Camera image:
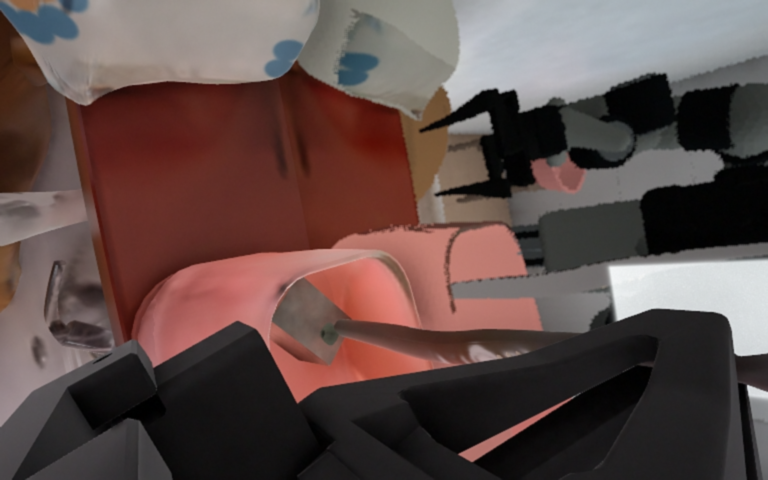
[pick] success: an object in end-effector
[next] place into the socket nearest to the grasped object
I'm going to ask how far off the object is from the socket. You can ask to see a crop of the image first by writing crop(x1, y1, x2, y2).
crop(310, 300, 410, 400)
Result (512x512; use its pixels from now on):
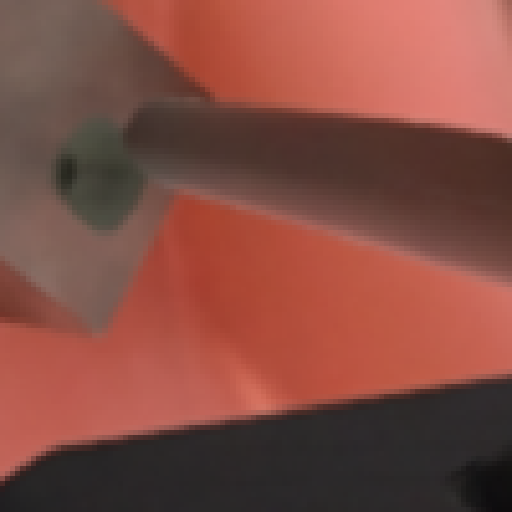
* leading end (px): (162, 141)
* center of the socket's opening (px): (101, 174)
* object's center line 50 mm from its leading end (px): (463, 196)
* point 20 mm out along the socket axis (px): (240, 189)
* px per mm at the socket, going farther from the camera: 8.5
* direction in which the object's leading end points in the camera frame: [-0.52, 0.09, 0.85]
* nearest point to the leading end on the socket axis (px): (146, 179)
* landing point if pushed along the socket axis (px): (116, 137)
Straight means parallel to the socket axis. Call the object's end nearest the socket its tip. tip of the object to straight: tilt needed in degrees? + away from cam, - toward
-12°
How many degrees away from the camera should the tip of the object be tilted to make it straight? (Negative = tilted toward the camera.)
-12°
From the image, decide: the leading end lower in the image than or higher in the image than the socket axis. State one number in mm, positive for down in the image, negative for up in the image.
-3.6
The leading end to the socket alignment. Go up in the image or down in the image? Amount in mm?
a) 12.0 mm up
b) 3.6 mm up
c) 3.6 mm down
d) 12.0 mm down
c
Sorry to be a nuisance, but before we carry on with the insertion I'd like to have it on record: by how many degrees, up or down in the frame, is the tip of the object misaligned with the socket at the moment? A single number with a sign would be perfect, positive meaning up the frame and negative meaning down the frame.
+3°
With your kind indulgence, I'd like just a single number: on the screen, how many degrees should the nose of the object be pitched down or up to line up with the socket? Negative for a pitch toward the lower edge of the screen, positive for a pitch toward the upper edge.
-3°
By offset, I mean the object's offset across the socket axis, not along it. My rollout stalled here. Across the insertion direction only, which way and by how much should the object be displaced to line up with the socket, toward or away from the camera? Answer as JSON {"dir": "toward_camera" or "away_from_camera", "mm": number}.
{"dir": "toward_camera", "mm": 1.3}
